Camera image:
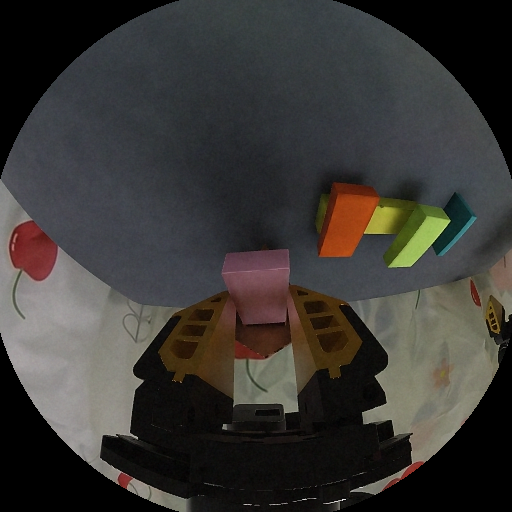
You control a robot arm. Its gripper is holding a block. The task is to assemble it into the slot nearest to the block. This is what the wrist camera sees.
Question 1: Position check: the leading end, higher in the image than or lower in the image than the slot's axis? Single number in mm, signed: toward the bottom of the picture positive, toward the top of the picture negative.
-0.2
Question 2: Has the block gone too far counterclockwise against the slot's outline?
Yes
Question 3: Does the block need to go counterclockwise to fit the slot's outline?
No
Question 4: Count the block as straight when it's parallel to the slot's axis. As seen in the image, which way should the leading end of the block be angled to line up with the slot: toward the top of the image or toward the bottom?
top
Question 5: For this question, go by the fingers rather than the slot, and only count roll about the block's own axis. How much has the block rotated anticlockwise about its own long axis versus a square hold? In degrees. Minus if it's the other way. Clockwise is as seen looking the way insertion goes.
0
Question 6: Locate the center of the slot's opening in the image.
[265, 317]
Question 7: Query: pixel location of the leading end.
[264, 316]
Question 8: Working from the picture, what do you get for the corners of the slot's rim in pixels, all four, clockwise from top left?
[243, 308], [286, 307], [287, 326], [242, 326]
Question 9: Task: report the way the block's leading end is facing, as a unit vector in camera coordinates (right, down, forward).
[0.10, 0.68, 0.73]
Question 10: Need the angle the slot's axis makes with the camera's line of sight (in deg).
14°
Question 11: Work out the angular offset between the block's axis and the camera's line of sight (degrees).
24°
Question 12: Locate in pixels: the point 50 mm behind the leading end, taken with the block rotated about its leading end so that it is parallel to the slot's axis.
[260, 291]
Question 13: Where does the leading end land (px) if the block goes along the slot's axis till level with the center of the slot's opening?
[264, 317]
